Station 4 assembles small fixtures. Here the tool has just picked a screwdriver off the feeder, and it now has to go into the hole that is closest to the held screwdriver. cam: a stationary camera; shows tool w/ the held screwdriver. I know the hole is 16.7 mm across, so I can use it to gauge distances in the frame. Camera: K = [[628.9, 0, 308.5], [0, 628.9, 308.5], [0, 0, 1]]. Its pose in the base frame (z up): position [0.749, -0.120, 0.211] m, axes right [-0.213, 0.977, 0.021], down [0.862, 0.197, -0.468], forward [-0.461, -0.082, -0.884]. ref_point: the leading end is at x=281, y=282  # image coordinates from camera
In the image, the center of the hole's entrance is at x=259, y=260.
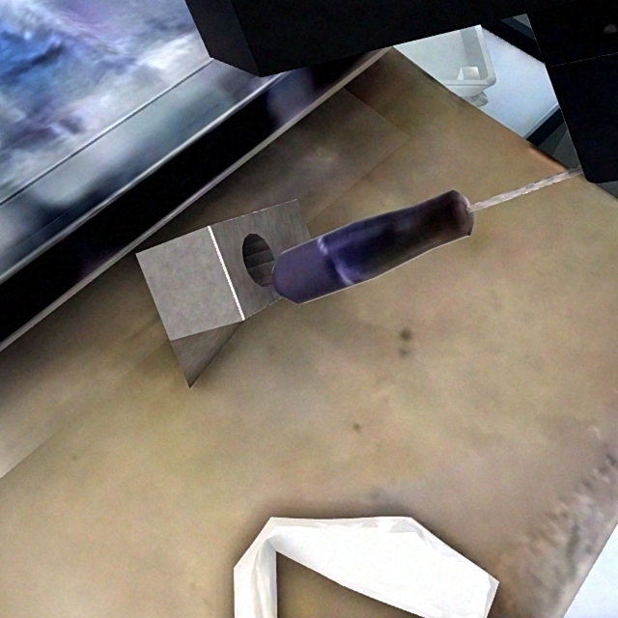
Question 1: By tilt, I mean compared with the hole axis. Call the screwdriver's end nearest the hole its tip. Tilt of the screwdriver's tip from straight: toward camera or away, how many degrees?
Away, 2°
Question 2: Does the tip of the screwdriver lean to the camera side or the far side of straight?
It leans to the far side, by 2°.
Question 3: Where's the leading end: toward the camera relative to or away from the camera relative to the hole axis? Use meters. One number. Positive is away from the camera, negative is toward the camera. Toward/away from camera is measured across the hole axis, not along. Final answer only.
-0.0026
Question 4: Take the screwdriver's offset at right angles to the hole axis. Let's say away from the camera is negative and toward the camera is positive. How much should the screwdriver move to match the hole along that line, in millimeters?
-2.6 mm
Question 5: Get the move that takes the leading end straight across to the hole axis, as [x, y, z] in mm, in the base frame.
[-7.6, -3.0, 2.3]
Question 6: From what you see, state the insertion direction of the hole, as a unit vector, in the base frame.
[0.15, -0.82, -0.56]
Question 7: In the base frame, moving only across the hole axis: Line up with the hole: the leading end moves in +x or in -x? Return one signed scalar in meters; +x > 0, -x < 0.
-0.0076
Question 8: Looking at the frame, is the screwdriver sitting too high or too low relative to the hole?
Too low
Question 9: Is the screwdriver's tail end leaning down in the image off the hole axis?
no
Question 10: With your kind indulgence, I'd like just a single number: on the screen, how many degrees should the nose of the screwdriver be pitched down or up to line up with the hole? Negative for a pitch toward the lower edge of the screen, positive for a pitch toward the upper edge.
+3°
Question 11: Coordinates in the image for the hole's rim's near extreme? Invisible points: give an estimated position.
x=244, y=264
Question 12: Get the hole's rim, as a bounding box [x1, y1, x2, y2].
[242, 233, 275, 286]
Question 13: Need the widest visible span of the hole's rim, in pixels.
57 px
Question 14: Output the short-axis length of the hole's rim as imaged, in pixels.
29 px
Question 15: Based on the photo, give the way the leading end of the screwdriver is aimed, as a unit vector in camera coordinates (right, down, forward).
[-0.80, 0.27, 0.53]
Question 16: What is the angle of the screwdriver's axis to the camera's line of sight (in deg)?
56 degrees
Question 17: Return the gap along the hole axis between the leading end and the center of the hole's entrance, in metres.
0.0066 m
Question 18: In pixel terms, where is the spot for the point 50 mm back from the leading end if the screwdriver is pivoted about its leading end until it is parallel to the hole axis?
x=445, y=232
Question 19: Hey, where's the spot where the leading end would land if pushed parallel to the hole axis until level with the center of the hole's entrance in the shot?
x=263, y=287
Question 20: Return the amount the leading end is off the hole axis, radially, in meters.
0.0085 m
